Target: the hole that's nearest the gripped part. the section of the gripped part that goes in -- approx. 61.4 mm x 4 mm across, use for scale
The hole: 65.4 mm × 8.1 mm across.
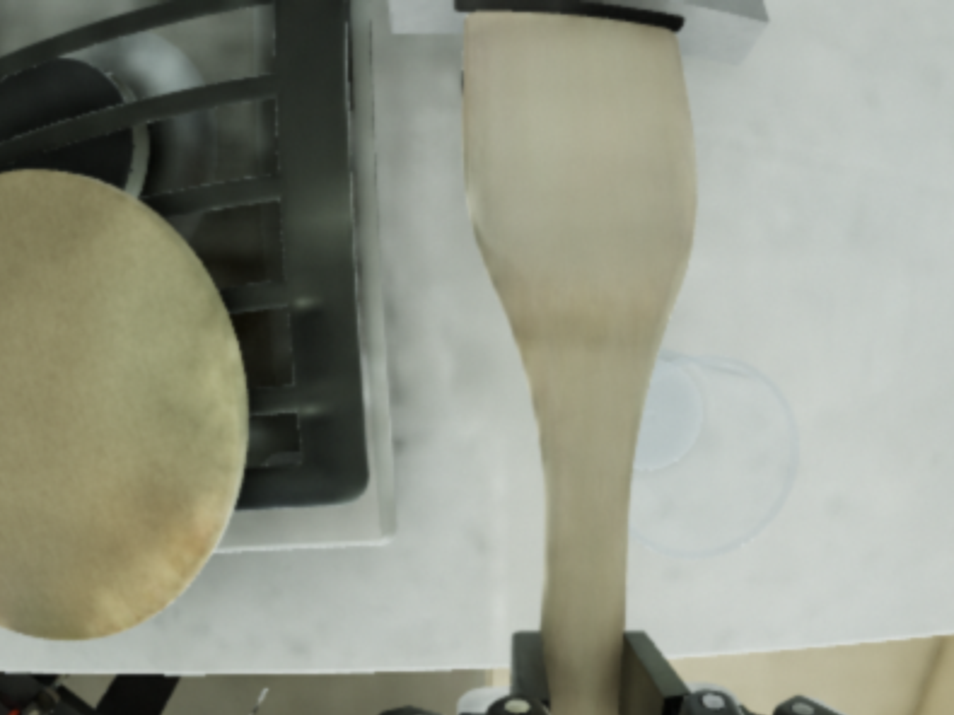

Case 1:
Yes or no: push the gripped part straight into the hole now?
No. Swing the gripped part's rear end 6.9° closer to the camera, pivoting on its leading end. Then slide it straight in.
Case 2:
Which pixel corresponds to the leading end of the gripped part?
[572, 16]
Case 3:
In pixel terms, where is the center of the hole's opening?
[571, 9]
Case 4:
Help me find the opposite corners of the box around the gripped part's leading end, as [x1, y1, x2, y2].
[473, 8, 668, 30]
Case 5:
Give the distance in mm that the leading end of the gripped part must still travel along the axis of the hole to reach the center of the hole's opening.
3 mm
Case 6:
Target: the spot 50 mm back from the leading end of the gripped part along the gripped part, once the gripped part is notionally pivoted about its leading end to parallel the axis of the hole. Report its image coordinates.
[585, 152]
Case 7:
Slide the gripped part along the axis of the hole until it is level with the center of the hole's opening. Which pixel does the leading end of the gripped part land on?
[571, 9]
